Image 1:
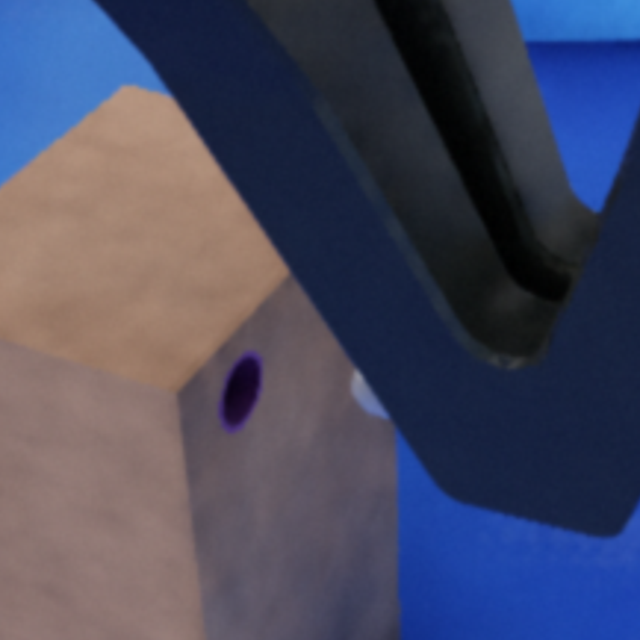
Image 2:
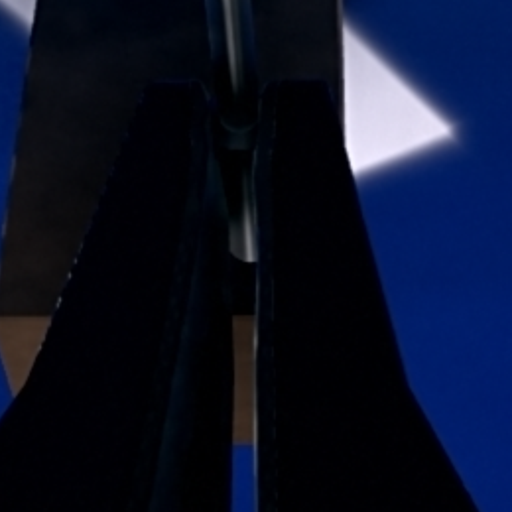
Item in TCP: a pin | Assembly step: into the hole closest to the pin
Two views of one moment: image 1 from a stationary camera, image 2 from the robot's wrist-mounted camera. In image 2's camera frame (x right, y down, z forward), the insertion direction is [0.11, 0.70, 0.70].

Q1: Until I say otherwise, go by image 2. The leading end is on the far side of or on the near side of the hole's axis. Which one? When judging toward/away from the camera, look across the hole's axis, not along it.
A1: Near side
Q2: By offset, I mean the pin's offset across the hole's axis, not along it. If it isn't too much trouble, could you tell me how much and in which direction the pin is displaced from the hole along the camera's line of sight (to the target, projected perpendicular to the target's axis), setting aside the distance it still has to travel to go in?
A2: 5.0 mm toward the camera
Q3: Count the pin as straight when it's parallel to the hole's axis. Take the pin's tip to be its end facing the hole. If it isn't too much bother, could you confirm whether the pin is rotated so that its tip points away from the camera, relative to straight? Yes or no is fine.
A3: Yes
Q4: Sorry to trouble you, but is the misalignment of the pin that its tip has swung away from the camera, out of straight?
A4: Yes
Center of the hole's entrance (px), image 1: [241, 391]
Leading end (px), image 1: [358, 378]
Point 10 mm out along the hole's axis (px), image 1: [370, 431]
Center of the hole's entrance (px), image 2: [256, 262]
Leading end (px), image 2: [252, 248]
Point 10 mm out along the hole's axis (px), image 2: [248, 197]
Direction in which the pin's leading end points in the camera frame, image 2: [0.10, 0.66, 0.75]
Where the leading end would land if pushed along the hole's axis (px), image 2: [260, 309]
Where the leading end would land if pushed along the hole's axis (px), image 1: [233, 339]
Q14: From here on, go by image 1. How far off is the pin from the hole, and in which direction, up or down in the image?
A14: 3.3 mm up
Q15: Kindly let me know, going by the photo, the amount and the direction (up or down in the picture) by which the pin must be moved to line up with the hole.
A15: Down, 3.3 mm
